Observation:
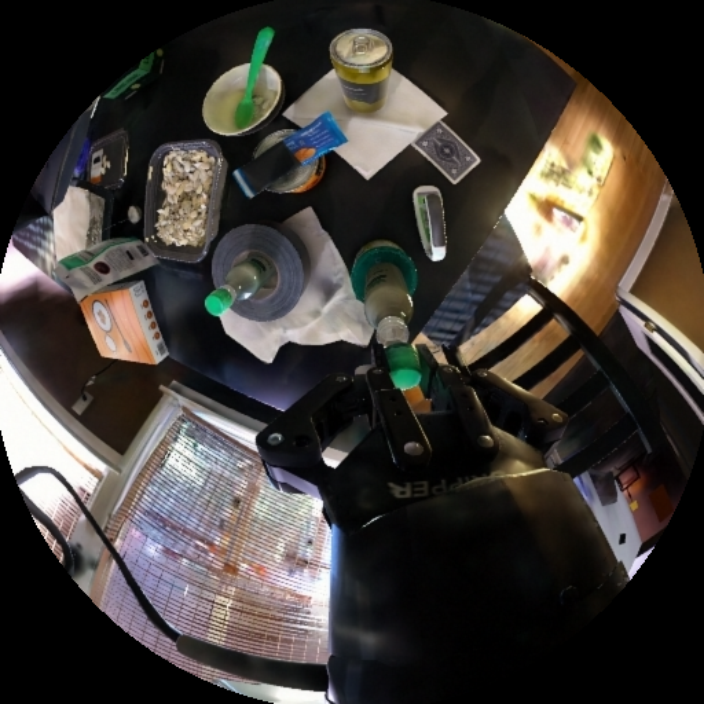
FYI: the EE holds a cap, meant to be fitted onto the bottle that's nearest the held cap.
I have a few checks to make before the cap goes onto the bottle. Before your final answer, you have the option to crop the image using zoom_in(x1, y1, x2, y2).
zoom_in(330, 300, 470, 440)
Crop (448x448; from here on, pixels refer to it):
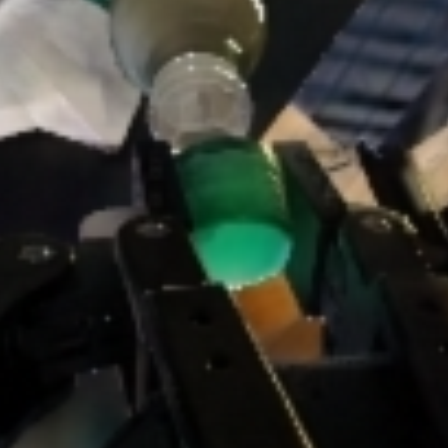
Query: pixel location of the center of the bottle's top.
(206, 158)
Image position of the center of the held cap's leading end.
(221, 176)
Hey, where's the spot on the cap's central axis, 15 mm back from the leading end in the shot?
(229, 233)
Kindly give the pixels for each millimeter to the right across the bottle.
4.4
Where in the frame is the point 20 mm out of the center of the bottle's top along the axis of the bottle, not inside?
(212, 214)
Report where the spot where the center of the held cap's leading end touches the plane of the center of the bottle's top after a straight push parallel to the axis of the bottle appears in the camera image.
(217, 150)
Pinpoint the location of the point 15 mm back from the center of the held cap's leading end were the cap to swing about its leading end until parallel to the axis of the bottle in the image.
(227, 220)
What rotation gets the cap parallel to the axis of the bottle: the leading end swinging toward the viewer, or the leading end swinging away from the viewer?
away
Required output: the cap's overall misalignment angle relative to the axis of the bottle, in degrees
15.0
